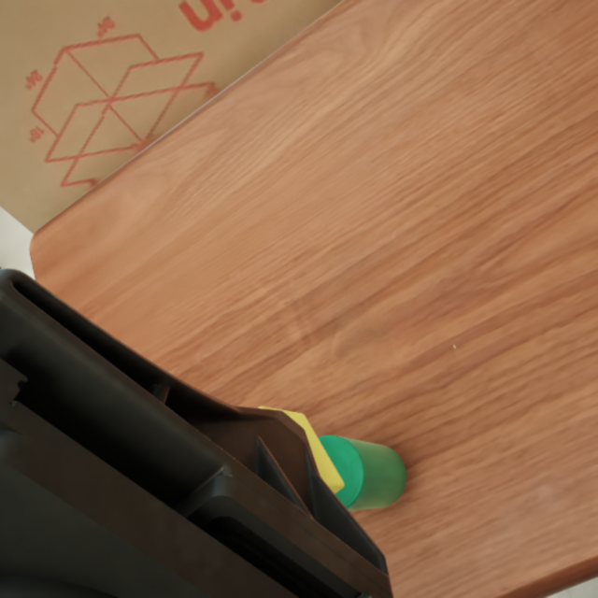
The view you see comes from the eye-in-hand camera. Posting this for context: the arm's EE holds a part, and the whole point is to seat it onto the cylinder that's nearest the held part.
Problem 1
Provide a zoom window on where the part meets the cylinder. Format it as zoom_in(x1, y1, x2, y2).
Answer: zoom_in(210, 390, 380, 560)
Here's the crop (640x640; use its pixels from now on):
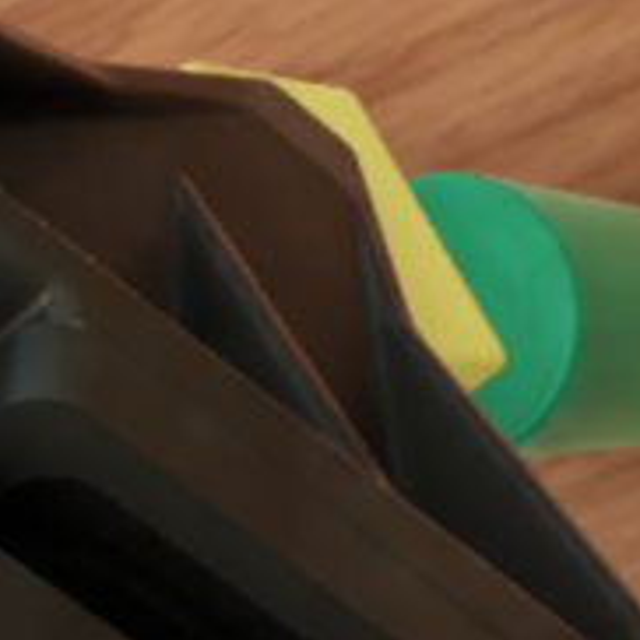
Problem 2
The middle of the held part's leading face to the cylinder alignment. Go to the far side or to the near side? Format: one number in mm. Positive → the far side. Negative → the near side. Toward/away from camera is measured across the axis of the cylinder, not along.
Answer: -3.0
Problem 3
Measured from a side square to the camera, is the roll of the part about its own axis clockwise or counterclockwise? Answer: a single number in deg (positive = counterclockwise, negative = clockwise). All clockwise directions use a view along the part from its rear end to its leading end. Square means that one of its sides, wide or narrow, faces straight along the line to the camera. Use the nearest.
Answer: 32
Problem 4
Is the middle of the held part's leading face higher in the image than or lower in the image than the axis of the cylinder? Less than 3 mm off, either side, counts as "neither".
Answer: neither
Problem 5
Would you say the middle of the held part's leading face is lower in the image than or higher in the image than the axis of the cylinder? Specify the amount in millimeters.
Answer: 0.5 mm higher
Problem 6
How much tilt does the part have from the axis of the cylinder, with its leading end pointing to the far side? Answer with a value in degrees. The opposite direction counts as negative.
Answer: -5
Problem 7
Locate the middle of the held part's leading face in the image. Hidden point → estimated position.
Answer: (322, 306)
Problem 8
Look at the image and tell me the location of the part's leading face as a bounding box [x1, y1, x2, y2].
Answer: [148, 85, 515, 536]
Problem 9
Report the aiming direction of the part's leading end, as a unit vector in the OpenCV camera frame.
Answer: [0.51, 0.24, 0.83]
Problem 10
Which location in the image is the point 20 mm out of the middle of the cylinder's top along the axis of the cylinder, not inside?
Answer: (362, 312)
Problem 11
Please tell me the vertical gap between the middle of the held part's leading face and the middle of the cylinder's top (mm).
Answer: 22.7
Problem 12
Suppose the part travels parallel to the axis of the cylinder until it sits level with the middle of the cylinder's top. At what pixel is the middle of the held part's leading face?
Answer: (416, 309)
